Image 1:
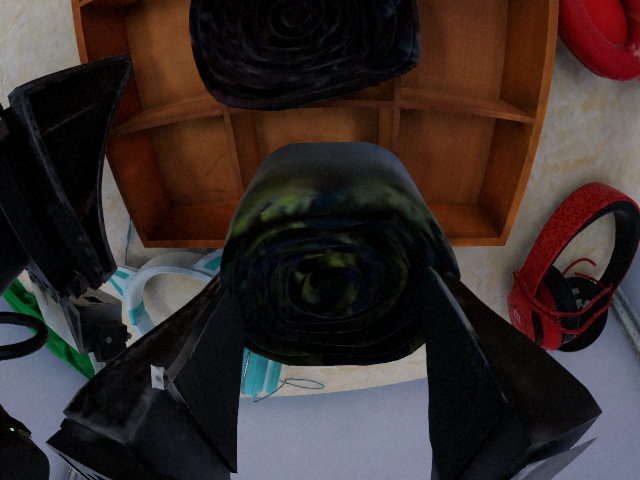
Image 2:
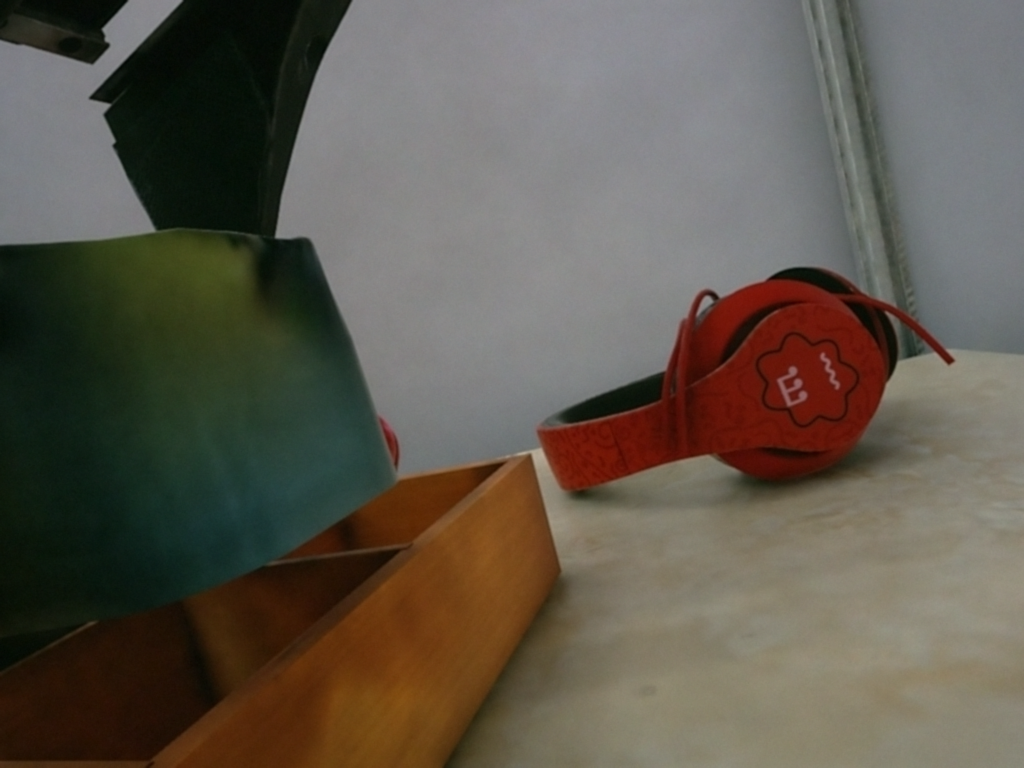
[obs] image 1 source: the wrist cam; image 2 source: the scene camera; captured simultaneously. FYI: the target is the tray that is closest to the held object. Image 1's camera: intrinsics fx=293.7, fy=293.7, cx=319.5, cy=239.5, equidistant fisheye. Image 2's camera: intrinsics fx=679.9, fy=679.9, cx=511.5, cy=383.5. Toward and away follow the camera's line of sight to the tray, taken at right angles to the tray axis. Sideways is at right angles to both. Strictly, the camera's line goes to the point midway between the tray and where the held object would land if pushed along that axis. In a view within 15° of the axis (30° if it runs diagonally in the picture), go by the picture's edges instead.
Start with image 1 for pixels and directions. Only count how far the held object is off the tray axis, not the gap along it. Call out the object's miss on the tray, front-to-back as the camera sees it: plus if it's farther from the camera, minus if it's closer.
+10.7 mm
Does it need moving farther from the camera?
No.
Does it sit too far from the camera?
Yes.
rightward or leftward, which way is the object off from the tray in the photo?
rightward
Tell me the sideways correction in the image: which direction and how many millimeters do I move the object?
Left, 11.5 mm
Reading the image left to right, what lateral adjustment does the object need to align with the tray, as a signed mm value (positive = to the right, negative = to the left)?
-11.5 mm
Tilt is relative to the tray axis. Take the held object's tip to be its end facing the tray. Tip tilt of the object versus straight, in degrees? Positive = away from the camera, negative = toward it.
+3°
